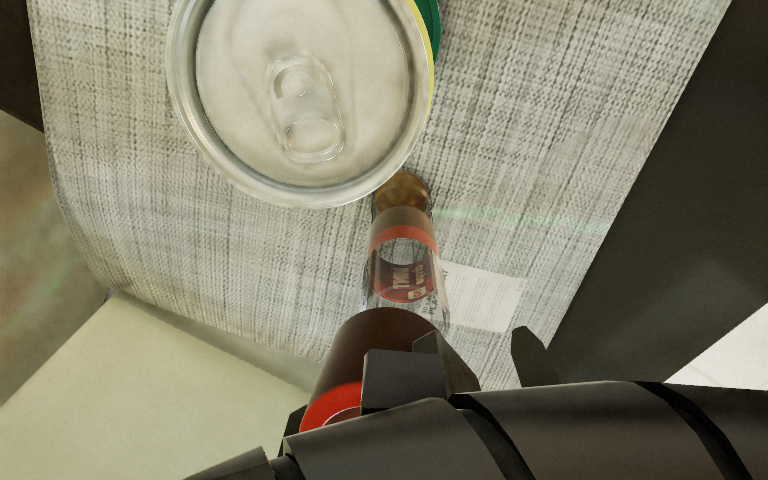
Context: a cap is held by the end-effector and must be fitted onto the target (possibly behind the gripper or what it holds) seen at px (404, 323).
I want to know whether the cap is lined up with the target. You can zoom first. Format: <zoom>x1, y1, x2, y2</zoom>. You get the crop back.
<zoom>330, 250, 550, 470</zoom>
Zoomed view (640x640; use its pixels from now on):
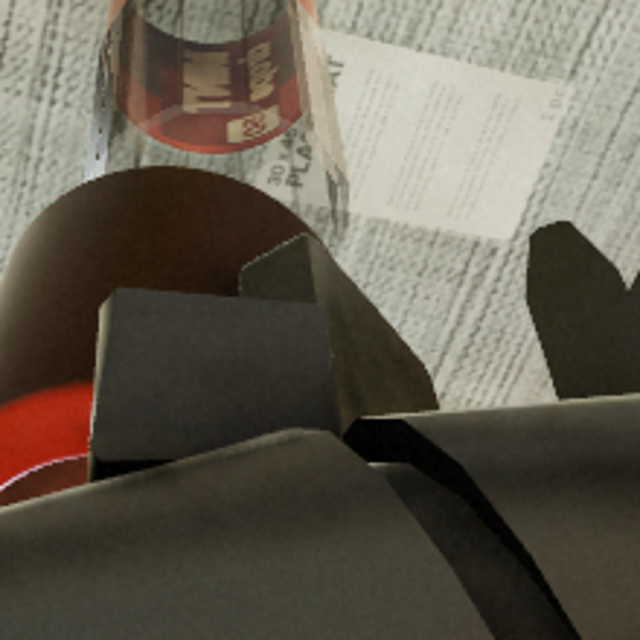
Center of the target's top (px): (216, 213)
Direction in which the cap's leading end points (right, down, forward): [0.12, -0.30, 0.95]
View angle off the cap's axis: 33.4°
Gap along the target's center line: 21 mm
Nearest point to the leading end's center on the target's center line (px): (219, 333)
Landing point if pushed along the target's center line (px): (177, 207)
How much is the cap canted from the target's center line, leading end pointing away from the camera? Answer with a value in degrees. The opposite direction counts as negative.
9.6
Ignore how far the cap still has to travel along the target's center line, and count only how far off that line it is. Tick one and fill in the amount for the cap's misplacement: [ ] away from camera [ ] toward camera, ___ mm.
Toward camera, 1 mm
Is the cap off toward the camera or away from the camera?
toward the camera
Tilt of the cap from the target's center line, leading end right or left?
Right
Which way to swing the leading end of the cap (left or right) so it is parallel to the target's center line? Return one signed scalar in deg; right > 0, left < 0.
-5.1
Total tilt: 10.9°
